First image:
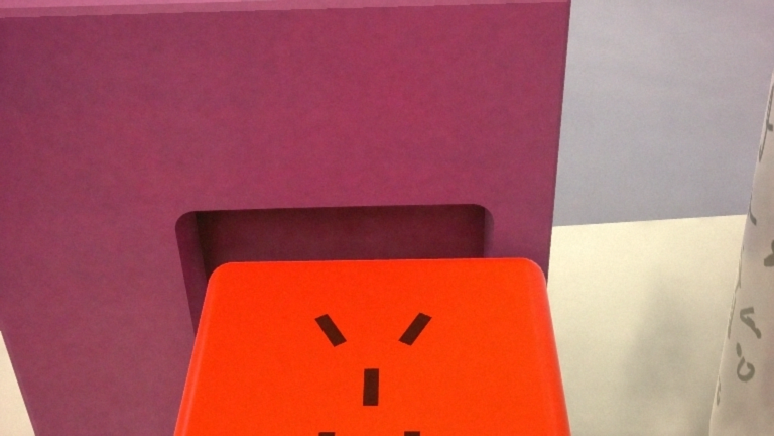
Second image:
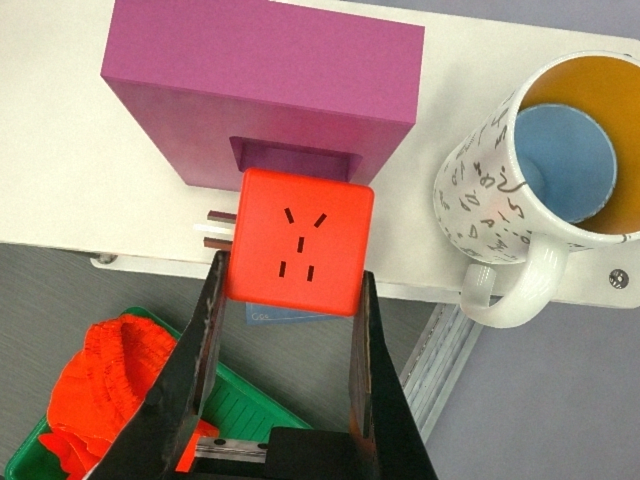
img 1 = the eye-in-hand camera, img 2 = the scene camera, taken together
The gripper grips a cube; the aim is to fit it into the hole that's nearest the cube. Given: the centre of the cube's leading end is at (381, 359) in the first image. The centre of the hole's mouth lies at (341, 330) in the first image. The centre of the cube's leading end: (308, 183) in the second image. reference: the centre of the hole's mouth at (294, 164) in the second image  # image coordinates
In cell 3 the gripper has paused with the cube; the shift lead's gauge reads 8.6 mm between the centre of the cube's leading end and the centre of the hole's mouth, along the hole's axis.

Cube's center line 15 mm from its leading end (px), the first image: (380, 420)
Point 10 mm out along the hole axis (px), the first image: (340, 362)
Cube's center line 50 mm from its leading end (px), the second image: (293, 280)
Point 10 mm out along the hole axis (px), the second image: (292, 183)
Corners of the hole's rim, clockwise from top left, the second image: (227, 134), (365, 155), (346, 187), (239, 172)
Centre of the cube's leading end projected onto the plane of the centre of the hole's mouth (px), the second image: (310, 167)
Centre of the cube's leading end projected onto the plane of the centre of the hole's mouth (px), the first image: (381, 331)
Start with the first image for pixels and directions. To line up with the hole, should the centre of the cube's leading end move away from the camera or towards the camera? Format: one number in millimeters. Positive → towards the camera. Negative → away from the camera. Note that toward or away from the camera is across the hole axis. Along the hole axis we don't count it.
0
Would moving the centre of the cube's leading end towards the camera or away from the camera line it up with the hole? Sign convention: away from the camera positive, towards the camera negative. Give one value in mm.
0
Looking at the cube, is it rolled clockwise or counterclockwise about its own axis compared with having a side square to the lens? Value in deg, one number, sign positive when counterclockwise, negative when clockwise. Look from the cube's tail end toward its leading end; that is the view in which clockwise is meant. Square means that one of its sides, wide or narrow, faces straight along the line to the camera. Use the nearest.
3
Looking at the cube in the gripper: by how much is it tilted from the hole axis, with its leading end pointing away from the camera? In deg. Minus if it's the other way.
-7
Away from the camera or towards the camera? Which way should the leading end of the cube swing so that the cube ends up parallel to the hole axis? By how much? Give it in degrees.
Away, 7°
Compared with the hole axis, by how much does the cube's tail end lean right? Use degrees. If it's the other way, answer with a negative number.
-1
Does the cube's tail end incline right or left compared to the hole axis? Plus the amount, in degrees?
Left, 1°
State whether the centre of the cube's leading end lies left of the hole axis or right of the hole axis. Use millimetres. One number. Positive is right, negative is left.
8
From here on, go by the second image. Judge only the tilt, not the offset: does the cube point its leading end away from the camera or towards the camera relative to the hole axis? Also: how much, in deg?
Towards, 7°
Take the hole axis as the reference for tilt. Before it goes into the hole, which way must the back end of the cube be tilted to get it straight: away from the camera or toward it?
The back end must be tilted 7° toward the camera.
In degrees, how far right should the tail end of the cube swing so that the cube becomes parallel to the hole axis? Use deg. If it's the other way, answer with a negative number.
1
